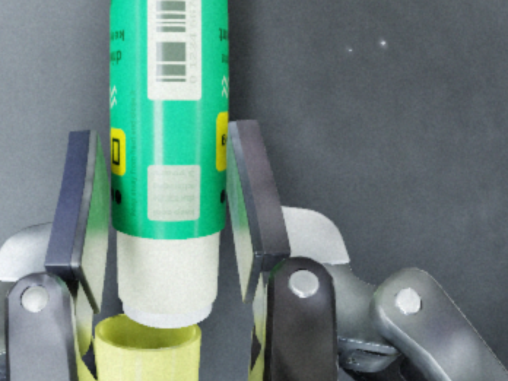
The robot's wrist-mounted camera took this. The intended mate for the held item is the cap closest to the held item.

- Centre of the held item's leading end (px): [167, 307]
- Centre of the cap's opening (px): [147, 329]
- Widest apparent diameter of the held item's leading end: 89 px
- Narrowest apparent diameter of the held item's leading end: 40 px
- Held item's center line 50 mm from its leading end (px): [169, 127]
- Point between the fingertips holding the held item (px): [166, 155]
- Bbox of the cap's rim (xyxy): [99, 313, 194, 348]
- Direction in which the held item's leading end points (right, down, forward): [0.00, 0.99, 0.12]
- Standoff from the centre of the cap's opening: 8.0 mm
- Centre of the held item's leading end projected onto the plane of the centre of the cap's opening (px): [166, 333]
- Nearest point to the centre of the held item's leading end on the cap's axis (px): [148, 303]
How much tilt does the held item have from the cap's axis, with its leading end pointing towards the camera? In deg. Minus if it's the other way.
-7
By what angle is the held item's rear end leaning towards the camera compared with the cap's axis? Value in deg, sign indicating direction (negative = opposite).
7
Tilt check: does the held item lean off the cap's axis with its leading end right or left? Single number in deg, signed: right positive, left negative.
1
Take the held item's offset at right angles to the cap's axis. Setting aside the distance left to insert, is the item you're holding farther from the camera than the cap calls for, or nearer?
Nearer
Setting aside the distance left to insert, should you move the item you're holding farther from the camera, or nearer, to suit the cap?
Farther
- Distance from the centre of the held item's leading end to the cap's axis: 6.2 mm
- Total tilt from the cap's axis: 7°
